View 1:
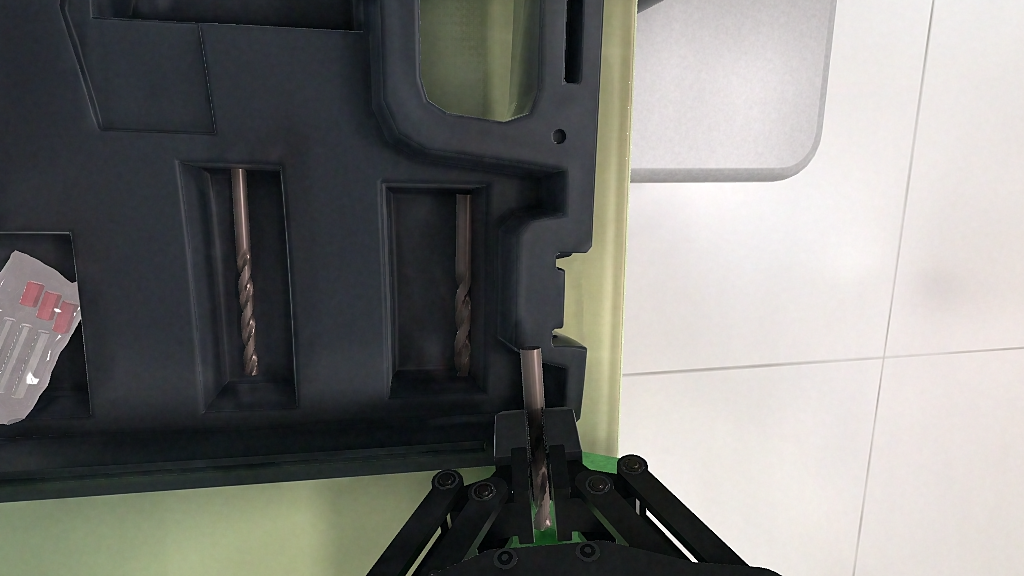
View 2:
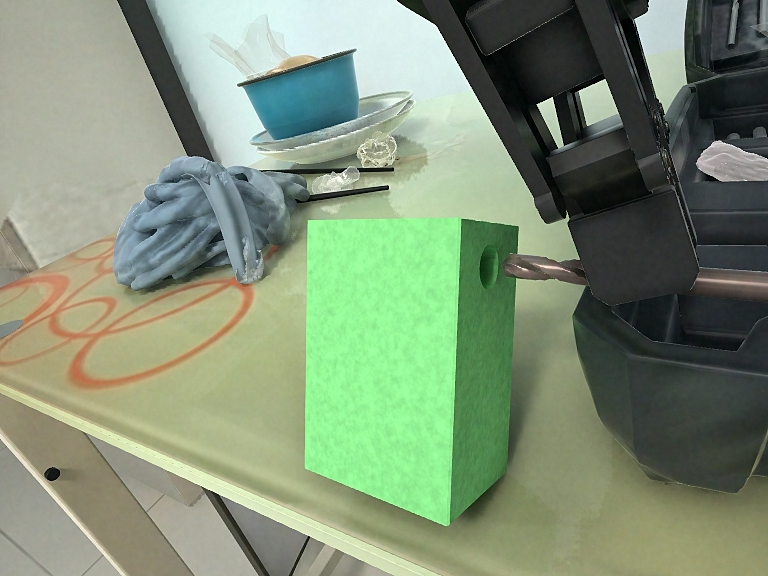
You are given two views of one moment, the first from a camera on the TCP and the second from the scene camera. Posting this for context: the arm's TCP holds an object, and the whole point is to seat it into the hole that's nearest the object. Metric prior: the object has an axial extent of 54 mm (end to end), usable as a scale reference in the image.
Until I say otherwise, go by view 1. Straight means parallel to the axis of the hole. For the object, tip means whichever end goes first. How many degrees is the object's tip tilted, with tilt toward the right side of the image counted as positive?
6°
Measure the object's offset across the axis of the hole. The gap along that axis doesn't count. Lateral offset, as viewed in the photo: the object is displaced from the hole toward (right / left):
Left
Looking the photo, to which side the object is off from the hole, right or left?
Left
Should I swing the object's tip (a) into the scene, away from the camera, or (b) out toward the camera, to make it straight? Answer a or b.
a
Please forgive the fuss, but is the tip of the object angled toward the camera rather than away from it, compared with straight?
Yes
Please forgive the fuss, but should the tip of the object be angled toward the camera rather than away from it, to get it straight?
No
